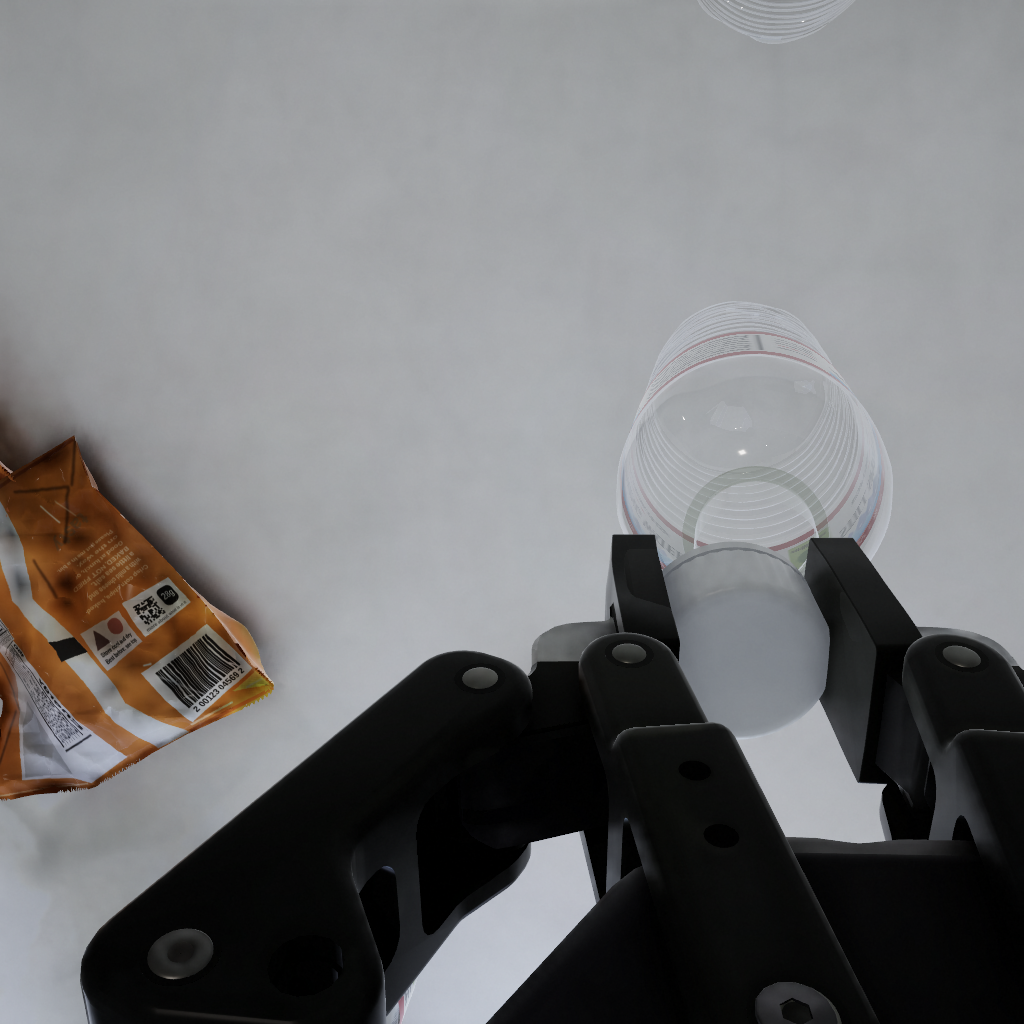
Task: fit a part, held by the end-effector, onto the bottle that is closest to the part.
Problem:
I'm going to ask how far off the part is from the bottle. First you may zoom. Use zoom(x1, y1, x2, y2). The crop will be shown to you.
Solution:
zoom(540, 420, 940, 820)
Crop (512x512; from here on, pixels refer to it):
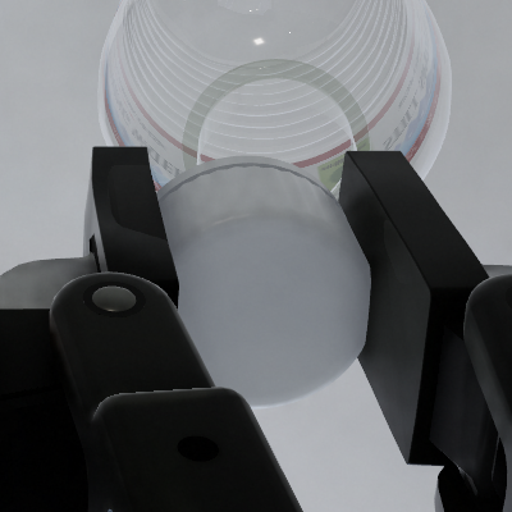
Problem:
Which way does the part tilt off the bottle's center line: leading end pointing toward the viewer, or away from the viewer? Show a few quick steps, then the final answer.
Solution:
If it were straight, the part would be seen about 23° from end-on
It's seen about 29° from end-on
Its back end leans 29 - 23 = 6° away from the viewer, so its leading end points toward the viewer
Final answer: Toward
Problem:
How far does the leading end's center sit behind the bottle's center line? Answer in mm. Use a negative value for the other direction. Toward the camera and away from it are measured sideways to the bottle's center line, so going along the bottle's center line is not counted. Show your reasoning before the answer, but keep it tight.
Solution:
Leading end at (238, 255), bottle at (274, 150)
Gap along the axis ≈ 46.2 mm
Pushed straight on, it lands at (235, 143)
Its miss has a component of 9.2 px toward the viewer
Scale that way ≈ 5.9 px/mm
Offset = 9.2 / 5.9 = 1.6 mm
Final answer: -1.6
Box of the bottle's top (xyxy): [182, 62, 370, 236]
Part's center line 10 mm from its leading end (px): (252, 294)
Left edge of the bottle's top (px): (181, 156)
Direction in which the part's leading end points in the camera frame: [0.03, -0.37, 0.93]
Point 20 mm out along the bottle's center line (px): (280, 193)
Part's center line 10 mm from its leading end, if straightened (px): (239, 287)
